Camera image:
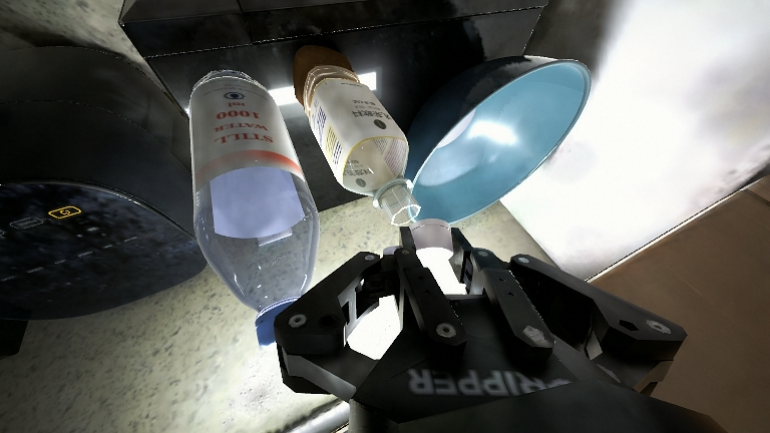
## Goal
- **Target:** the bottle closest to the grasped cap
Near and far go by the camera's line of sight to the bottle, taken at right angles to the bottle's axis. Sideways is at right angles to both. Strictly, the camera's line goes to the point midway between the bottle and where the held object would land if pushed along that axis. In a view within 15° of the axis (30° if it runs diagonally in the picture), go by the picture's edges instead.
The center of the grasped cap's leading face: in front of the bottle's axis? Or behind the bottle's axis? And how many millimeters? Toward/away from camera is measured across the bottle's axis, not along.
Behind, 7 mm
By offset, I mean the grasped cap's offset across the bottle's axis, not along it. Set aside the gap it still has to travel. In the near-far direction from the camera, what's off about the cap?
It's too far from the camera.
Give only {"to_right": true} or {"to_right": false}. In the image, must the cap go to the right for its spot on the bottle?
{"to_right": false}
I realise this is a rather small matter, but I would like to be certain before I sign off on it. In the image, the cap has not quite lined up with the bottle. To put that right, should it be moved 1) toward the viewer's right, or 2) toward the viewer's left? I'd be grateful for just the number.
2
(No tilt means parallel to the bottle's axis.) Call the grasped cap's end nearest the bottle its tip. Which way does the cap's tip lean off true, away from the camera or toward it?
Away
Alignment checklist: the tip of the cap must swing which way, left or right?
left
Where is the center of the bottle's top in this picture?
[405, 215]
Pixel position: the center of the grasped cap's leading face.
[428, 229]
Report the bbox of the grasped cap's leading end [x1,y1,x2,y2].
[407, 218, 450, 239]
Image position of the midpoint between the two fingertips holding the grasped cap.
[427, 240]
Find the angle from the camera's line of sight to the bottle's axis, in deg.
64°
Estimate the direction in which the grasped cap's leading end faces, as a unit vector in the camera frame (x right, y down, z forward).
[0.01, -0.84, 0.54]
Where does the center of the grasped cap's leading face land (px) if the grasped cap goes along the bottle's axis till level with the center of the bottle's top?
[418, 212]
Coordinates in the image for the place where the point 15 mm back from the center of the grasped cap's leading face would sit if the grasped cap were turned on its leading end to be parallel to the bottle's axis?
[440, 247]
